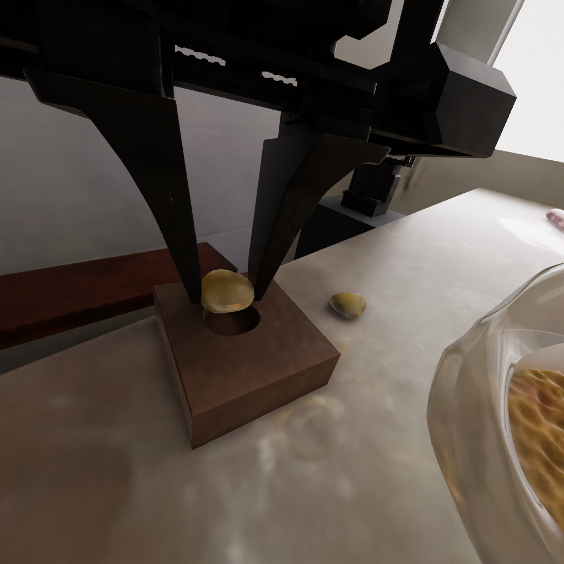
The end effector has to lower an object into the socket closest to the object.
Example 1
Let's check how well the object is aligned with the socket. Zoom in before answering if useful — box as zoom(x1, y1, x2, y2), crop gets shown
zoom(150, 250, 270, 370)
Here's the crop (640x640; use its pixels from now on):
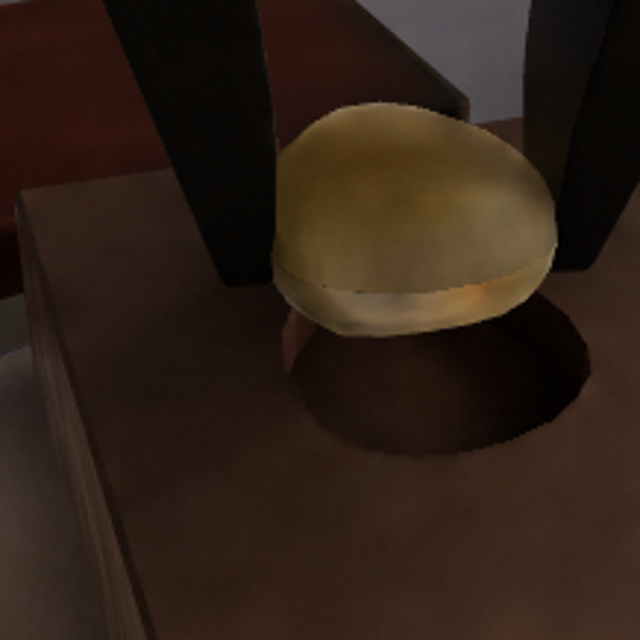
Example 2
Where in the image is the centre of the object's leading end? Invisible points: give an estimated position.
(393, 264)
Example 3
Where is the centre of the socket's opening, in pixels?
(427, 334)
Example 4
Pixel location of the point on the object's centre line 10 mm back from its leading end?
(397, 162)
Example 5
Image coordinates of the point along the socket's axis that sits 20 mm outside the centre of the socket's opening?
(444, 151)
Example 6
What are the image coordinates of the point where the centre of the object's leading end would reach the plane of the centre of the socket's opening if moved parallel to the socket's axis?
(388, 321)
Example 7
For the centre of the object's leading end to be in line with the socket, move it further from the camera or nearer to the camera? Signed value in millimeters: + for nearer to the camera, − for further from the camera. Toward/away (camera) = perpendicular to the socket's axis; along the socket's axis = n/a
1.5
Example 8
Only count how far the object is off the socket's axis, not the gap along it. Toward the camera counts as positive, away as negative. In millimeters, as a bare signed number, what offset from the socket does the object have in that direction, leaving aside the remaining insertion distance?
-1.5
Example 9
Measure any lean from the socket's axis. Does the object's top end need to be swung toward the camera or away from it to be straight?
The top end needs to be swung toward the camera.
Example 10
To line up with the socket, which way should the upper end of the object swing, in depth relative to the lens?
Toward the lens
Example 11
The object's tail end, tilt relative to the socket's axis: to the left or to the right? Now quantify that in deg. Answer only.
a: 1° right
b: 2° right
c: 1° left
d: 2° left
d
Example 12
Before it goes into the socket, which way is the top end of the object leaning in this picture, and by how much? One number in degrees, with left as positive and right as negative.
2°
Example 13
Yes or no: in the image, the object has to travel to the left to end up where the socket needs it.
No
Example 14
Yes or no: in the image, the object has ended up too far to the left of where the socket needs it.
Yes
